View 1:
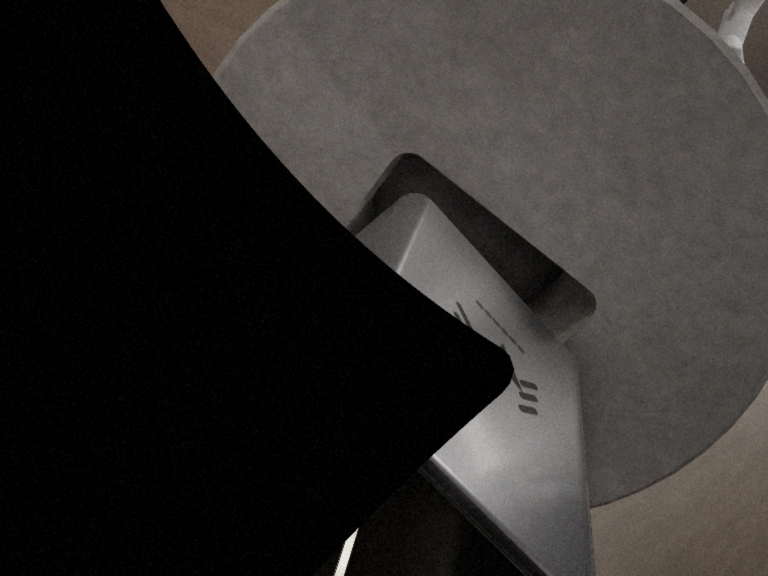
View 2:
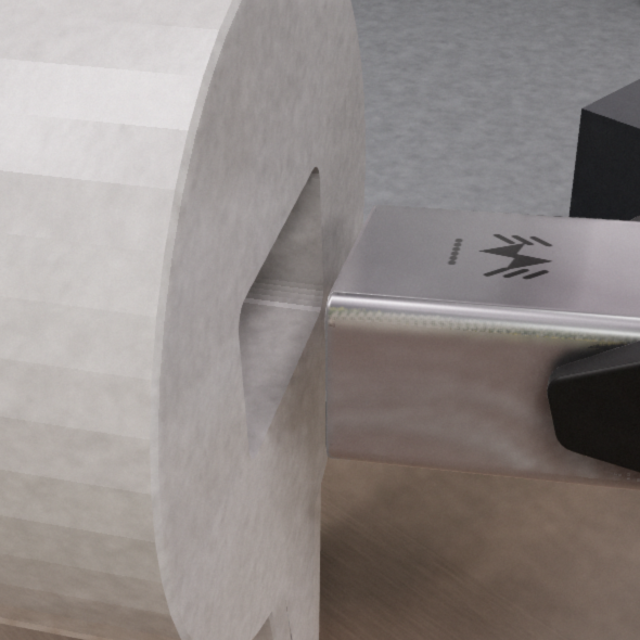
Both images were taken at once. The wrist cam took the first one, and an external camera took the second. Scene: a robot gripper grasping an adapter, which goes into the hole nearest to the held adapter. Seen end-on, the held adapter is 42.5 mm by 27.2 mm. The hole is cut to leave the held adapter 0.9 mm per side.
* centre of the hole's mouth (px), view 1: [454, 281]
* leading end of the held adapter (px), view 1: [442, 322]
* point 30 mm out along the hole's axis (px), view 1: [421, 368]
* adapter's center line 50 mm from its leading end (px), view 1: [384, 548]
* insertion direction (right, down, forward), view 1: [0.25, -0.42, 0.87]
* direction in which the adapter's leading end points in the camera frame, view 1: [0.20, -0.44, 0.88]
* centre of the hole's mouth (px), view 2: [286, 308]
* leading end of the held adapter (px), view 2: [350, 324]
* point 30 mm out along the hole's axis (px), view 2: [475, 332]
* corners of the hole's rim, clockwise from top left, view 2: [319, 157], [323, 303], [250, 469], [236, 313]
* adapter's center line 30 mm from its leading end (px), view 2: [541, 340]
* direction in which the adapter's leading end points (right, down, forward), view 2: [-0.98, -0.10, 0.19]
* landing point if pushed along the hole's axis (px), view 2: [289, 316]
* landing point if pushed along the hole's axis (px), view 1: [452, 297]
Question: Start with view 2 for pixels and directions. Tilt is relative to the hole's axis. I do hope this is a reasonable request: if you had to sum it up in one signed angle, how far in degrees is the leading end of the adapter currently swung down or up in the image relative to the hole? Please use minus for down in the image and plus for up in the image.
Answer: -3°
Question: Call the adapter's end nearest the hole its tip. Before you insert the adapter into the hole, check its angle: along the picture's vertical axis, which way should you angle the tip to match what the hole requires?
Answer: Up
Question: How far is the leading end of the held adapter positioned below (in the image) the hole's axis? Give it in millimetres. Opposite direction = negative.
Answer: +1.3
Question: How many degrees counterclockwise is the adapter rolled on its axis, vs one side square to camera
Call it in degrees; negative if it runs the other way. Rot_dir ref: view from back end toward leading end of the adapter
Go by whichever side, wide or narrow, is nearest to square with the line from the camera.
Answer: +26
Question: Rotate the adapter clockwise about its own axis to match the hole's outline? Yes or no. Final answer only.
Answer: no
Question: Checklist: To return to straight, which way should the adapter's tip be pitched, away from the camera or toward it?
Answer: The tip should be pitched 2° away from the camera.
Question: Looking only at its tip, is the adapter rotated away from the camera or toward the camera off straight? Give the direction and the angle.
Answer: Toward the camera, 2°
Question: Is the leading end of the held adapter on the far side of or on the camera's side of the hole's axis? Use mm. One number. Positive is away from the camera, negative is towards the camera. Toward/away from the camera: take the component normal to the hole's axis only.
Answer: +3.0
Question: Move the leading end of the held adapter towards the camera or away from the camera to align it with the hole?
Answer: towards
